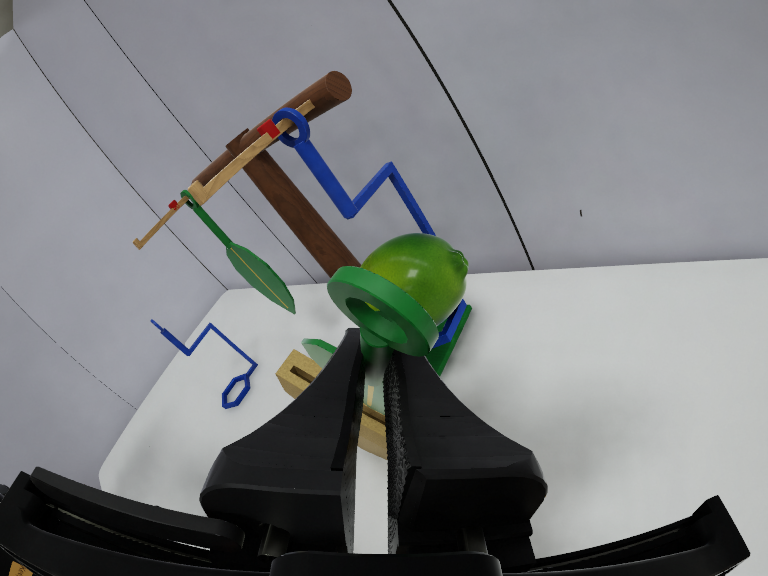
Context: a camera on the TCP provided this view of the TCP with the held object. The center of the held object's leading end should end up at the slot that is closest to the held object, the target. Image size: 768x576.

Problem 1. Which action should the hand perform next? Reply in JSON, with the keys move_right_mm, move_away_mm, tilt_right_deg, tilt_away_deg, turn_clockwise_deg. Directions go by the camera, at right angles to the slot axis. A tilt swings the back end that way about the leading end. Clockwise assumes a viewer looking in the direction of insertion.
{"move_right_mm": -0.2, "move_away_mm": -2.5, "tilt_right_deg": -1, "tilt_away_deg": 12, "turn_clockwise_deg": -4}
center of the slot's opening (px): [369, 412]
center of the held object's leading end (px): [370, 405]
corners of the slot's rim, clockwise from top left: [351, 397], [393, 420], [388, 427], [346, 404]
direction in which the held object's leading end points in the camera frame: [-0.05, 0.40, 0.91]
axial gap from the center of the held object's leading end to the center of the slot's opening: 8.3 mm
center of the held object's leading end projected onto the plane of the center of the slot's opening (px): [370, 409]
